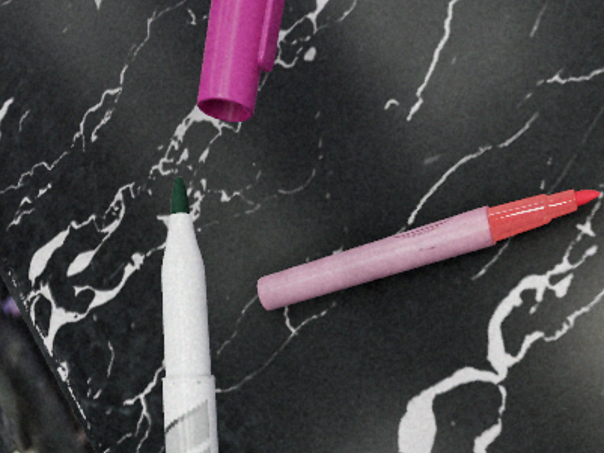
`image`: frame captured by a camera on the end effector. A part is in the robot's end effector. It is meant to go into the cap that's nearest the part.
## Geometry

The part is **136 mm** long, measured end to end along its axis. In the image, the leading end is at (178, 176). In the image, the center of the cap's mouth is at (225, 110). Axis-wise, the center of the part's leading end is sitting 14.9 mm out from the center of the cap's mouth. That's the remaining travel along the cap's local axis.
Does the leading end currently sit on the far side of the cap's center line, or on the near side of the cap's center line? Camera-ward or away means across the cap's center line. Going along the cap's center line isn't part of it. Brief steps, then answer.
Leading end at (178, 176), cap at (225, 110)
Gap along the axis ≈ 14.9 mm
Pushed straight in, it lands at (191, 91)
Its miss has a component of 11.3 px to the near side
Scale that way ≈ 2.12 px/mm
Offset = 11.3 / 2.12 = 5.3 mm
Answer: Near side
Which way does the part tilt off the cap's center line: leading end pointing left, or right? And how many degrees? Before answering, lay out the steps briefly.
Leading end at (178, 176)
30 mm back along its center line: (186, 343)
If it were straight, that would be at (153, 341)
The difference has a component of 32.8 px right
At about 5.36 px/mm, that's 32.8 / 5.36 = 6.1 mm
Its tail end leans asin(6.1 / 30) = 12° that way, so its leading end points left
Answer: Left, 12°
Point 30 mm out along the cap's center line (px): (199, 272)
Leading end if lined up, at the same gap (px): (212, 191)
